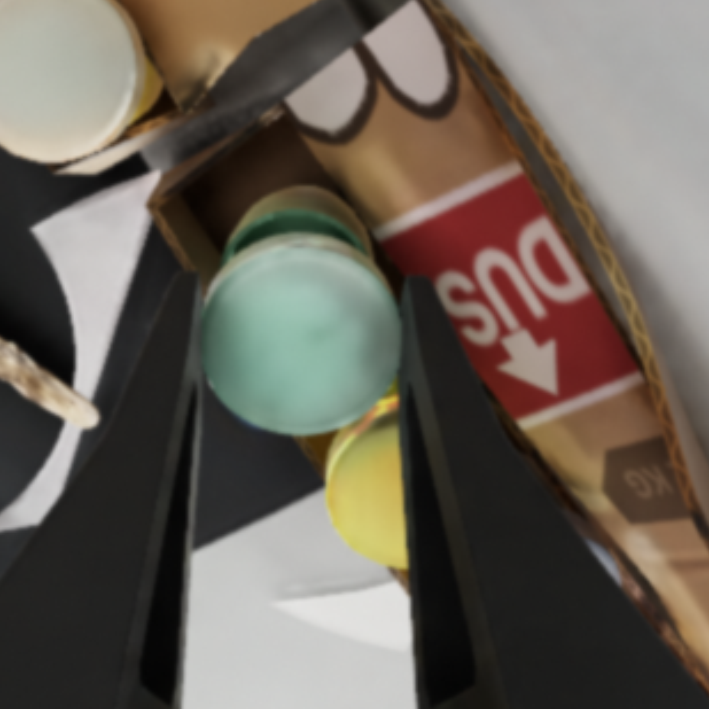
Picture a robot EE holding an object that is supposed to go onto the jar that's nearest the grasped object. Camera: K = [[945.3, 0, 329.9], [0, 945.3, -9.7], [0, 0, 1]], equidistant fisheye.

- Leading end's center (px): [300, 325]
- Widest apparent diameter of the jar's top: 158 px
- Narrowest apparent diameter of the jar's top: 150 px

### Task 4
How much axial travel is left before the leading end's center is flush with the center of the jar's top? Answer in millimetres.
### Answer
Hard to tell from nearly end-on: about 0 to 8 mm. A look from the side would settle it.
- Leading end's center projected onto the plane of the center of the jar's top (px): [301, 318]
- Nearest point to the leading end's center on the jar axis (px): [294, 292]

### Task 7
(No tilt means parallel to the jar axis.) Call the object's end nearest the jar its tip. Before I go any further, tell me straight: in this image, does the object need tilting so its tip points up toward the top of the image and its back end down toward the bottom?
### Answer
No

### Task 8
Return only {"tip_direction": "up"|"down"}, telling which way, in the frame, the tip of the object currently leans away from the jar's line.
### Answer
{"tip_direction": "up"}

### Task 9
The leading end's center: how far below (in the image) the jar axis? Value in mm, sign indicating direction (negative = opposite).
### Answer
5

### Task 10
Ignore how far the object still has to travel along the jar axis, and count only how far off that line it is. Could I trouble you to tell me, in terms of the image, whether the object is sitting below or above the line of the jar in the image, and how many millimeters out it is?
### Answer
Below, 5 mm
